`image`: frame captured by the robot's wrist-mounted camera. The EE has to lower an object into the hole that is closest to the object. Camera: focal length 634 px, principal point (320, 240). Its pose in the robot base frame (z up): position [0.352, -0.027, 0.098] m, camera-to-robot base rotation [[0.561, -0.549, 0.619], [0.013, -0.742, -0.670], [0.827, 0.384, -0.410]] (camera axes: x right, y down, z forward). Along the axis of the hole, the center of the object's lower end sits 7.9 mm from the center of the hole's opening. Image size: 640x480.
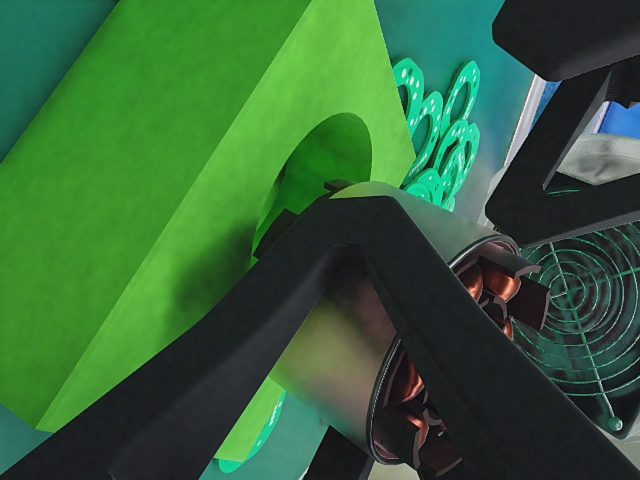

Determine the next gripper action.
Tilt the object's rear end 3° up in the image and 11° farther from the camera, pivoting on its leading end. Shift the object 11.0 mm up in the image and 6.1 mm farther from the camera. Then push it straight in.

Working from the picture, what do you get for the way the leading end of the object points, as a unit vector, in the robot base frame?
[0.17, -0.11, -0.98]

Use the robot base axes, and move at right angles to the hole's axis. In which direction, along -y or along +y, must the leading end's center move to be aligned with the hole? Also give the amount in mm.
+y, 2.9 mm

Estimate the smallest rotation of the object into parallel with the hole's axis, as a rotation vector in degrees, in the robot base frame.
[6, 10, 0]

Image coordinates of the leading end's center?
(315, 271)

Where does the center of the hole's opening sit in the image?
(317, 215)

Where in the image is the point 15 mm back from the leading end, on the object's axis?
(370, 304)

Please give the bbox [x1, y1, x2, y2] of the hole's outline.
[250, 112, 372, 312]

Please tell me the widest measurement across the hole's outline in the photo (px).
215 px

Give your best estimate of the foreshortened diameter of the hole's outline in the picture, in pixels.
93 px

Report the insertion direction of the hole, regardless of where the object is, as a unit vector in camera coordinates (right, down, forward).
[-0.83, -0.38, 0.41]

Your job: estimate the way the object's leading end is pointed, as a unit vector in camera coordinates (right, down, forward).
[-0.71, -0.39, 0.58]

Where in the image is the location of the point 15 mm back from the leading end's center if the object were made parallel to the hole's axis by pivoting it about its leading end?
(378, 302)

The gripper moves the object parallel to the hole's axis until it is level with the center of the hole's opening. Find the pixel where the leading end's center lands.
(284, 256)

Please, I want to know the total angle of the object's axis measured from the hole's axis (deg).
12°
